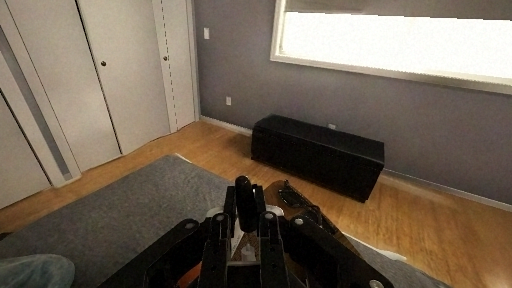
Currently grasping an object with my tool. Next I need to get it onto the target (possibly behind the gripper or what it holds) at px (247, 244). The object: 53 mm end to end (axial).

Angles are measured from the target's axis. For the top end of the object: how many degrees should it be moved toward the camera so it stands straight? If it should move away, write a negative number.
+5°
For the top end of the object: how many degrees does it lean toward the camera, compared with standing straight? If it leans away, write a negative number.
-5°
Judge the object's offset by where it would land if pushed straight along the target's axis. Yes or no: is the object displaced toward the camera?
Yes
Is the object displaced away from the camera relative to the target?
No
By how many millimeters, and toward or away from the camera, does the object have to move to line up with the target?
8 mm away from the camera.
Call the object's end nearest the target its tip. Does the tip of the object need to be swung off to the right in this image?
No.
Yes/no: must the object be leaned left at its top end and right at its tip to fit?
no
